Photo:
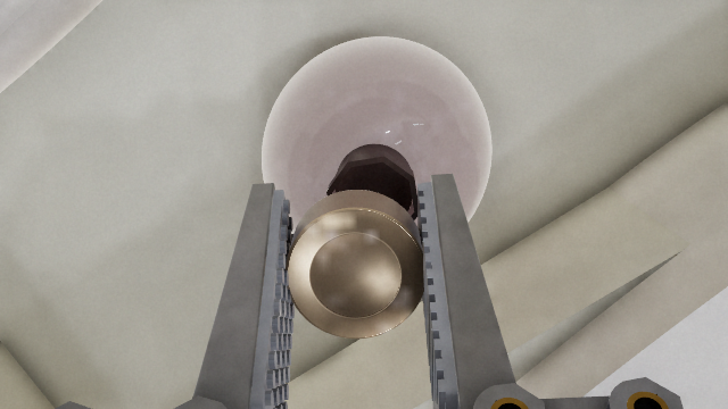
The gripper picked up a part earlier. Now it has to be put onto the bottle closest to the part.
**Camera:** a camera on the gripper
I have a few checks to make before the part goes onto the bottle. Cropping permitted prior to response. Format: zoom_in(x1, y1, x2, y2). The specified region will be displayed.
zoom_in(270, 130, 520, 380)
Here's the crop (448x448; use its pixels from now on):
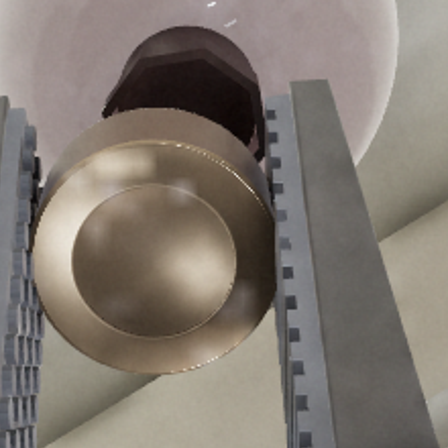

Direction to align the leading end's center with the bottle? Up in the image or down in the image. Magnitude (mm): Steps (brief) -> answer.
Leading end at (156, 218), bottle at (185, 130)
Gap along the axis ≈ 22.4 mm
Pushed straight on, it lands at (162, 174)
Its miss has a component of 43.4 px down in the image
Scale that way ≈ 6.94 px/mm
Offset = 43.4 / 6.94 = 6.3 mm
Answer: up, 6.3 mm

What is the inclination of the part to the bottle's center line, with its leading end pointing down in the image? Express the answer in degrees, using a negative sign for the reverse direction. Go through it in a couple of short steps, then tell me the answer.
Leading end at (156, 218)
10 mm back along its center line: (155, 248)
If it were straight, that would be at (153, 242)
The difference has a component of 6.2 px down in the image
At about 8.15 px/mm, that's 6.2 / 8.15 = 0.8 mm
Its rear end leans asin(0.8 / 10) = 5° that way, so its leading end points up in the image
Answer: -5

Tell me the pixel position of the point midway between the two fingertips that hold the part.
(154, 175)

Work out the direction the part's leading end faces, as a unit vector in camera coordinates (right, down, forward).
[0.01, -0.29, 0.96]

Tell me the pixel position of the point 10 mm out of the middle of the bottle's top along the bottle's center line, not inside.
(184, 147)

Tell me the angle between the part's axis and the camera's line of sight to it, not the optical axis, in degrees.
21 deg

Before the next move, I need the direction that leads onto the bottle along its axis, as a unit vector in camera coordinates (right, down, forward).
[0.03, -0.22, 0.98]
